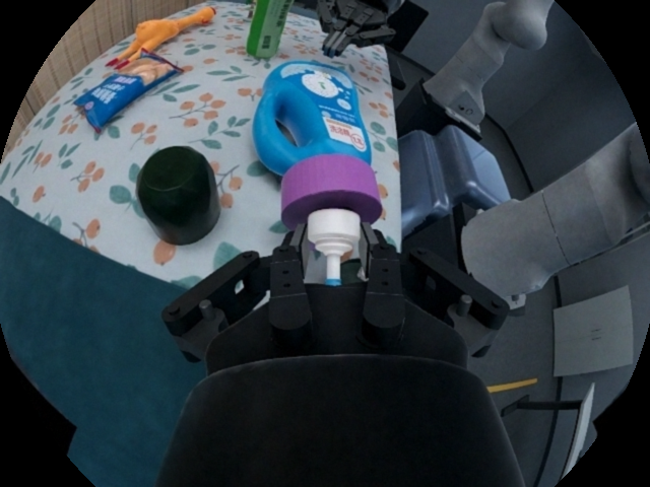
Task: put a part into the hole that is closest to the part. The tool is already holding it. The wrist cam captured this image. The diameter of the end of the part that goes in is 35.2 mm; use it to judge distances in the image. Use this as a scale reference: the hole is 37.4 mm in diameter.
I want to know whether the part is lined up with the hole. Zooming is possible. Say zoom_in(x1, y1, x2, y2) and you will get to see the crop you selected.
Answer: zoom_in(260, 140, 410, 290)
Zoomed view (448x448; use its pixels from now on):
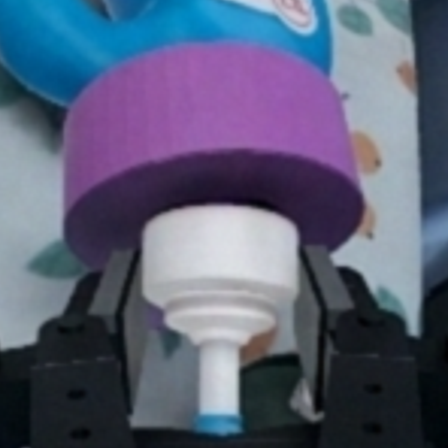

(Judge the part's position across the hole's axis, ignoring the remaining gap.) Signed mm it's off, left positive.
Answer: -1.3 mm

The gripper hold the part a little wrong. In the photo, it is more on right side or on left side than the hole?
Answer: Right side

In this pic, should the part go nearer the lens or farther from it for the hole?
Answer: Farther

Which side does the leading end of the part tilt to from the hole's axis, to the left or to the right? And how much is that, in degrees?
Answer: right, 6 deg

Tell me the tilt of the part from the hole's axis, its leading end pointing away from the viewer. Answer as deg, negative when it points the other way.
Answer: -6
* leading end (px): [220, 232]
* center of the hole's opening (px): [215, 234]
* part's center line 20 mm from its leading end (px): [220, 318]
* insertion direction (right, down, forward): [-0.08, -0.94, 0.34]
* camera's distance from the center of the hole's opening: 16.8 cm
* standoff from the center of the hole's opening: 4.3 mm
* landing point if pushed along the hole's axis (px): [218, 216]
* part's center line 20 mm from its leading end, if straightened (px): [229, 314]
